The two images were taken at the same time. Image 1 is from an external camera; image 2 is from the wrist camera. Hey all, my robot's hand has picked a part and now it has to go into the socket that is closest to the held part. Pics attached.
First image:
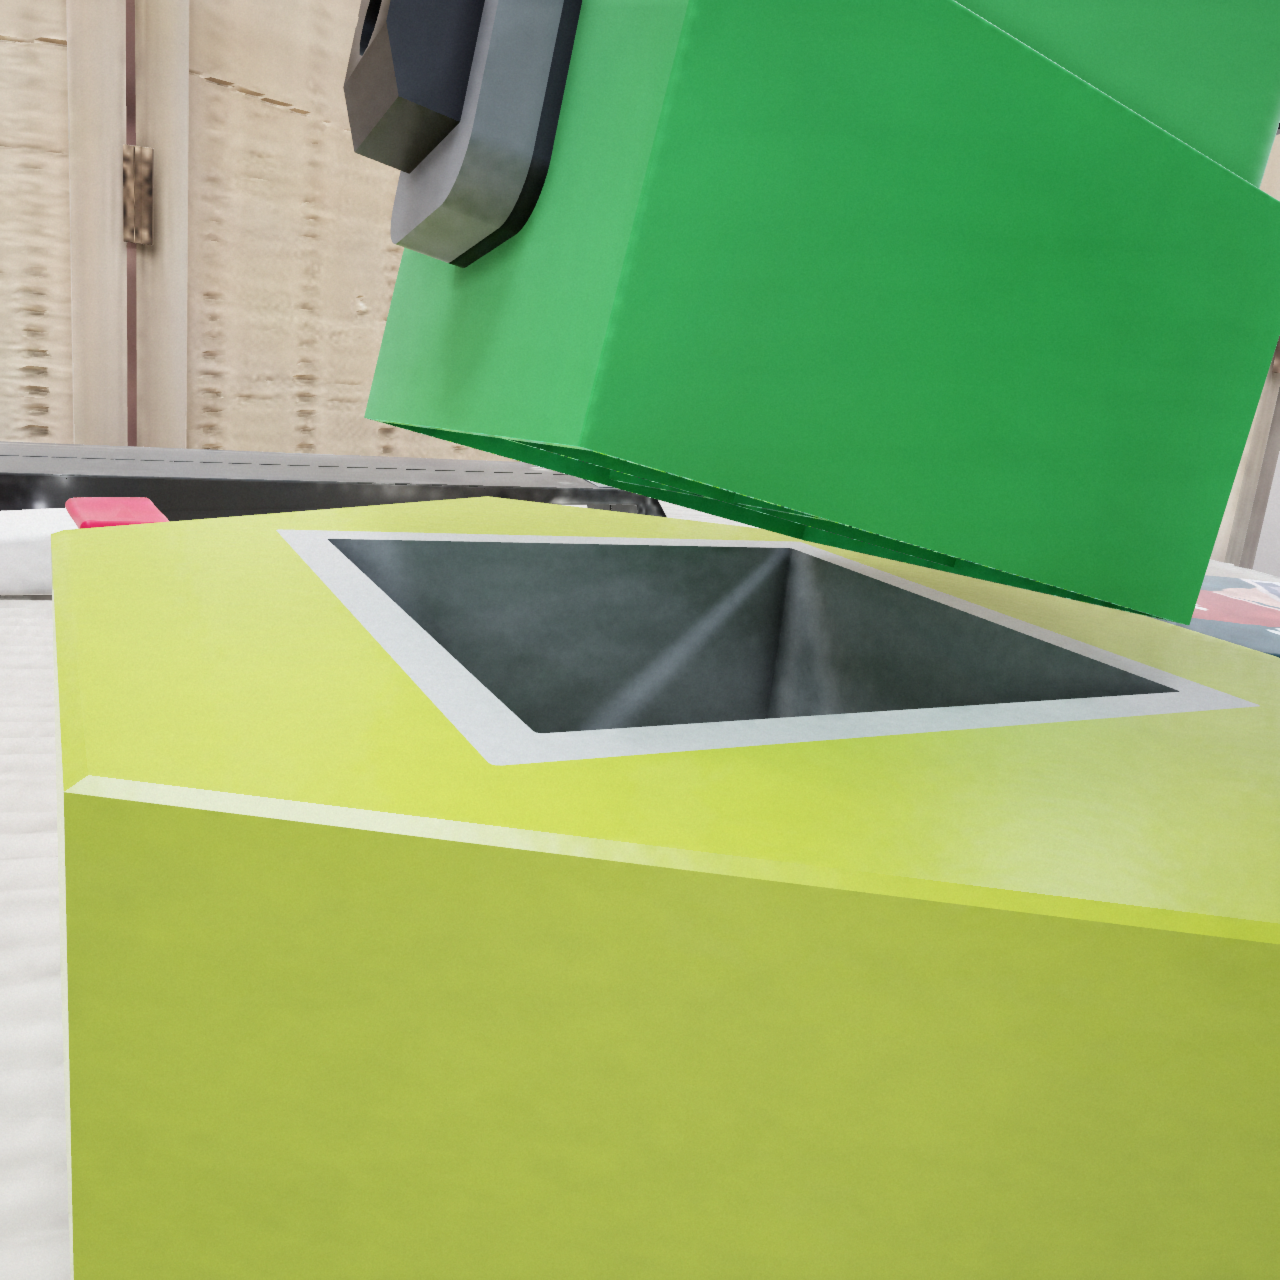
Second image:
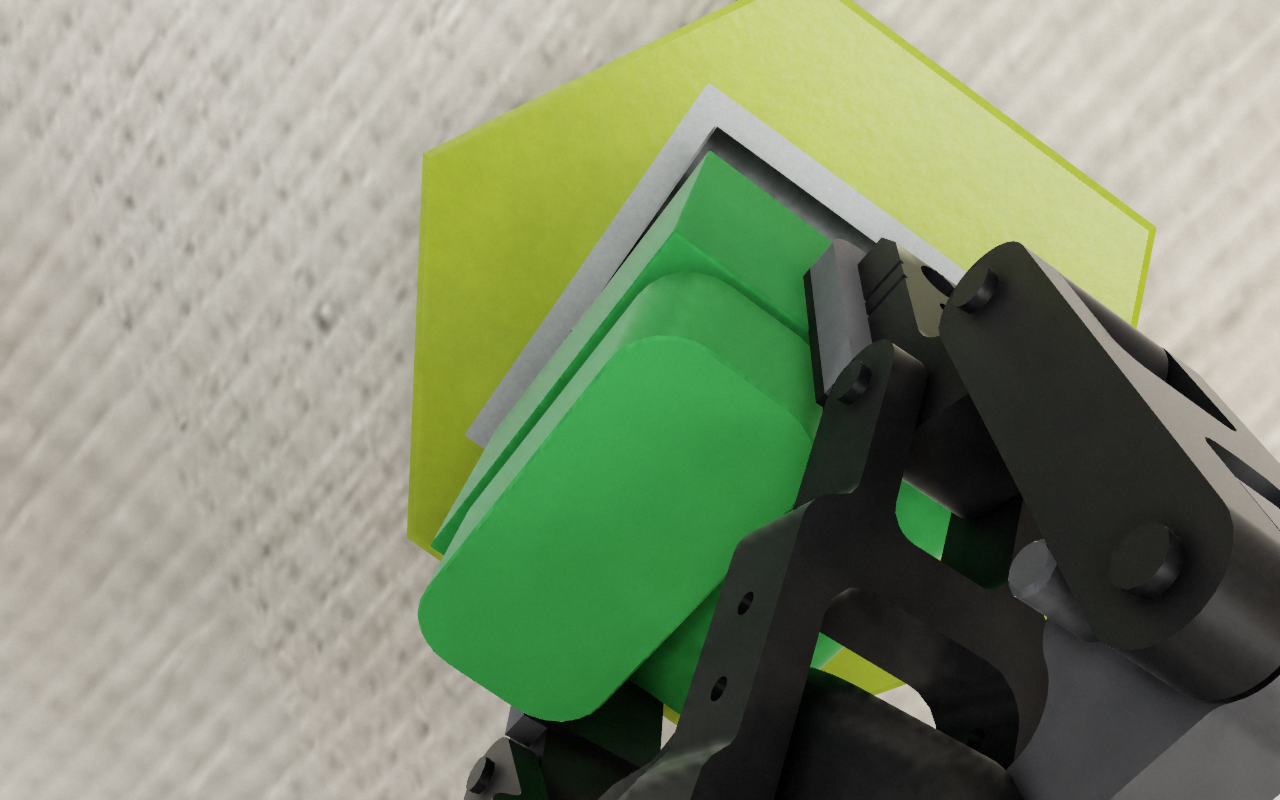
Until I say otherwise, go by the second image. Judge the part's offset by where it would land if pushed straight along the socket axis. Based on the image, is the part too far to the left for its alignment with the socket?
Yes
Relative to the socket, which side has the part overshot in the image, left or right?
Left
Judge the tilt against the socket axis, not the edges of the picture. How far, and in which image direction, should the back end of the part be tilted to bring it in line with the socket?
3° to the right
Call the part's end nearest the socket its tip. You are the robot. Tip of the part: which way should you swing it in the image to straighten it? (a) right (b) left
b
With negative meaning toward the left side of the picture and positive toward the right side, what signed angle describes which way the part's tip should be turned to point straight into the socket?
-3°
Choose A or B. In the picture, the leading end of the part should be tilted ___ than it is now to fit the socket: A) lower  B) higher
A
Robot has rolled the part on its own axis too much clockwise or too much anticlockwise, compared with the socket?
clockwise
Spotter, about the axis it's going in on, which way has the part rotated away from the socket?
Clockwise
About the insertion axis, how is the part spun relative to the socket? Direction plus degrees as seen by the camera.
CW 2°
